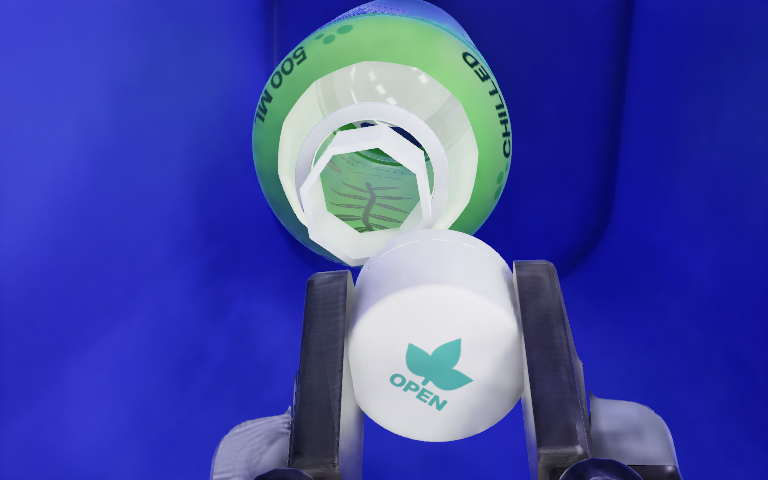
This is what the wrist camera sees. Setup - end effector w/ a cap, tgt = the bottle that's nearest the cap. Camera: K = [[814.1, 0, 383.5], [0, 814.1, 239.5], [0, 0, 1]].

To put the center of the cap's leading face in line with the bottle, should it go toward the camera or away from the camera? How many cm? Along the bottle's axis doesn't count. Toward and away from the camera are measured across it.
toward, 1.5 cm
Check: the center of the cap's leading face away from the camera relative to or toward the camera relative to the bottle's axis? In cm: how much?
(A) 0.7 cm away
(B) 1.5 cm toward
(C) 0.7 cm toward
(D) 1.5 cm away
D
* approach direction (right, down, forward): [0.05, -0.30, 0.95]
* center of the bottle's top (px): [365, 204]
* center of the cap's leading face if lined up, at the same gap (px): [361, 217]
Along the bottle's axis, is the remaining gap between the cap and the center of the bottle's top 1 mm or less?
no
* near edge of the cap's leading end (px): [444, 228]
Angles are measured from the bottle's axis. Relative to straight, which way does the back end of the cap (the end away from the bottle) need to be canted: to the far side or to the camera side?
Camera side
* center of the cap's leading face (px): [435, 303]
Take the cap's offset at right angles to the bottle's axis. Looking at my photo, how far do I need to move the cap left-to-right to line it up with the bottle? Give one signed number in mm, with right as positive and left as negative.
-15 mm
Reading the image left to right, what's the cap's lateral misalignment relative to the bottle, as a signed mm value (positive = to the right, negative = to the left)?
+15 mm
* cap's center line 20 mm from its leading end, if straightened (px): [436, 351]
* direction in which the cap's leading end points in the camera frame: [0.06, -0.43, 0.90]
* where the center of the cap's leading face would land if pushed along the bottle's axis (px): [434, 286]
